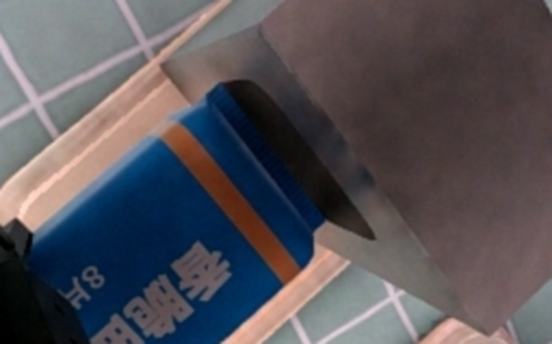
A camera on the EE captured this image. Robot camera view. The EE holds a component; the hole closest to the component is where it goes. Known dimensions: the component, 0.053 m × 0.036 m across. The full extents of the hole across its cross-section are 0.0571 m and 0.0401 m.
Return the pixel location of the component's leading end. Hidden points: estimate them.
x=275, y=154
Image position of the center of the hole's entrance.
x=294, y=160
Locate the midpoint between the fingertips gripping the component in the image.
x=70, y=329
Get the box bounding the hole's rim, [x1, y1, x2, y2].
[213, 77, 387, 248]
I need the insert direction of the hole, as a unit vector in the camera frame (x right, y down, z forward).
[0.74, -0.67, 0.06]
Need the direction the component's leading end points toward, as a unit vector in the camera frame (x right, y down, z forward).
[0.75, -0.66, 0.07]
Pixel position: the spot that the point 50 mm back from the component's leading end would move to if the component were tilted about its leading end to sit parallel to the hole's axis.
x=142, y=275
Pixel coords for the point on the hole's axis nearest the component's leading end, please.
x=286, y=167
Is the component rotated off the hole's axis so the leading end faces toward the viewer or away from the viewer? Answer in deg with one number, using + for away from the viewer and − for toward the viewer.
0
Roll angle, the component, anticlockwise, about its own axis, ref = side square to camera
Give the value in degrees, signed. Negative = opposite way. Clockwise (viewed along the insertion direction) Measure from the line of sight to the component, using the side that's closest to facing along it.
-16
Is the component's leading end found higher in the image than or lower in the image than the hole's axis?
Higher
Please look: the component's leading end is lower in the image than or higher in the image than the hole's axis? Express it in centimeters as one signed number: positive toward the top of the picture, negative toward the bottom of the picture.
0.48
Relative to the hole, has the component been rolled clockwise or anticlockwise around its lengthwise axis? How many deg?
Anticlockwise, 1 deg
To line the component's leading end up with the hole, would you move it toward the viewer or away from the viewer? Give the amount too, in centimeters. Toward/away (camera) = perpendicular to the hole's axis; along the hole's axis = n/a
Hard to tell from this view: somewhere between 0.60 cm toward and 0.50 cm away. I'd look again from closer, or from another side.
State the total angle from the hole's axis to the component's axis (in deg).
1 deg
